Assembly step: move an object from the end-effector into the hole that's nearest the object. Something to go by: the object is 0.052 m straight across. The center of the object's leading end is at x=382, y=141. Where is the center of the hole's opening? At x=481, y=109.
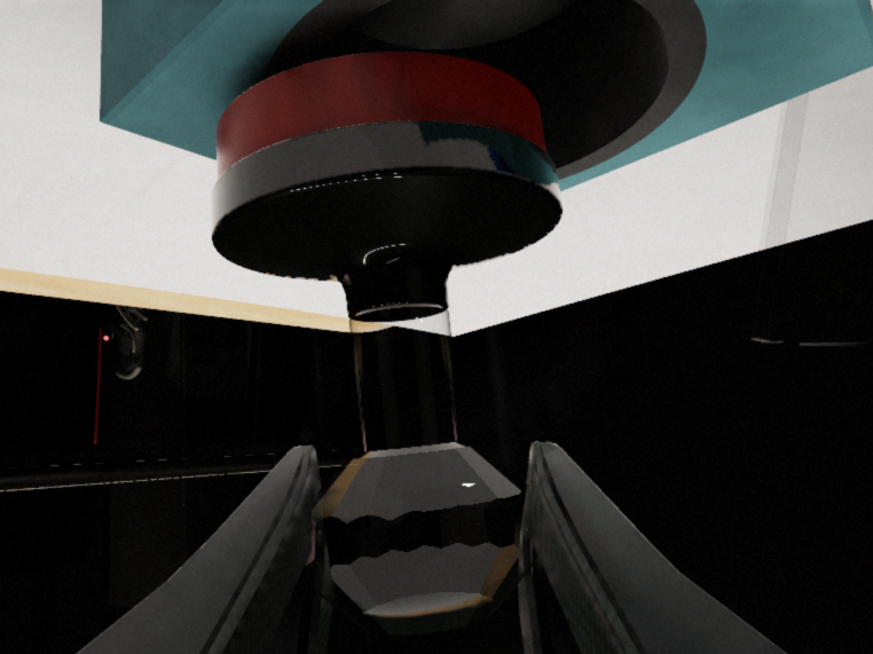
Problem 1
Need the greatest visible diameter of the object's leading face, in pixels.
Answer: 325

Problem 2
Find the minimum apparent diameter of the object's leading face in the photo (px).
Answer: 146

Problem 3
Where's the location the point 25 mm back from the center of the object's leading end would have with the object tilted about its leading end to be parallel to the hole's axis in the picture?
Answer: x=394, y=294

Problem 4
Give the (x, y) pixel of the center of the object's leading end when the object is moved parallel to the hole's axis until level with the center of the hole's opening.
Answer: x=379, y=114

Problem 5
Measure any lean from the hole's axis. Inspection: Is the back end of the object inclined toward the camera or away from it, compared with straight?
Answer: The back end is inclined 4.3° away from the camera.

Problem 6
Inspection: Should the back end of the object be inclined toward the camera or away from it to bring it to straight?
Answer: The back end should be inclined 4.3° toward the camera.

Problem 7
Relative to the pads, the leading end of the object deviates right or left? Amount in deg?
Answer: 4.8° left

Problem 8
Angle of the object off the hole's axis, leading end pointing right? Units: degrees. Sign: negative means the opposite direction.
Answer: -0.4

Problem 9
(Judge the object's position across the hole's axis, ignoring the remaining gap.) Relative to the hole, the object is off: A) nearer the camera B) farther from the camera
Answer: A

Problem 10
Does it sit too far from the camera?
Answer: No.
